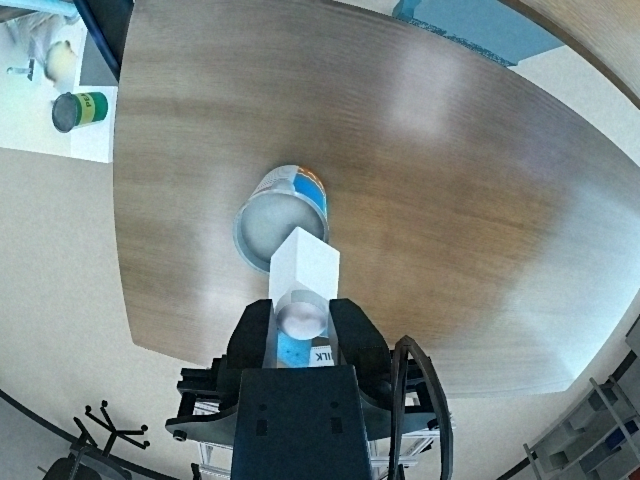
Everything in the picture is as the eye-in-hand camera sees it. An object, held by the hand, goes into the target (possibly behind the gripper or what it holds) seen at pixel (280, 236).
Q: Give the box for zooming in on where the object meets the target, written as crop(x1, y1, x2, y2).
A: crop(190, 140, 430, 380)
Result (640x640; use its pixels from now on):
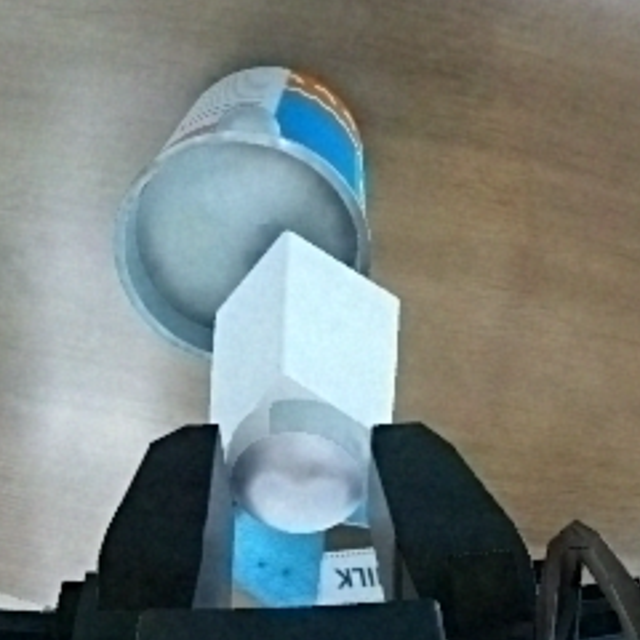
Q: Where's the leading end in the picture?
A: (308, 308)
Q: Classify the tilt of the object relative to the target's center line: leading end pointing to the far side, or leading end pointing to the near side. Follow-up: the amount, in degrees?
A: 1° to the far side
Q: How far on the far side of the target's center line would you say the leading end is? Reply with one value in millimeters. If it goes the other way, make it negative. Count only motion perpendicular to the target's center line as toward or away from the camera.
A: 10
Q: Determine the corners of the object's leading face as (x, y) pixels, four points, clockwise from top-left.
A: (284, 221), (404, 302), (329, 387), (214, 315)
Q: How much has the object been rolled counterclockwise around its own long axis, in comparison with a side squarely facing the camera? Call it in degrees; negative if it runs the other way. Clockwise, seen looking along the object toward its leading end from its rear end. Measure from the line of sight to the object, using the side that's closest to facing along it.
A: -30
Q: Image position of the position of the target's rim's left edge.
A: (124, 234)
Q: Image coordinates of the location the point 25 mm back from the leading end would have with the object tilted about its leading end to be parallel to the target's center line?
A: (303, 360)
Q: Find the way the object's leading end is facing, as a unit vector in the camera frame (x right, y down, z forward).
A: [0.00, -0.42, 0.91]
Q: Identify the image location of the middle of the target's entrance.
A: (240, 256)
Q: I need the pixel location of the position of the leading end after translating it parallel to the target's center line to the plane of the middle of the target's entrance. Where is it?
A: (308, 305)
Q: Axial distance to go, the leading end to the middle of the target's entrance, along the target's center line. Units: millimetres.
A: 1 mm
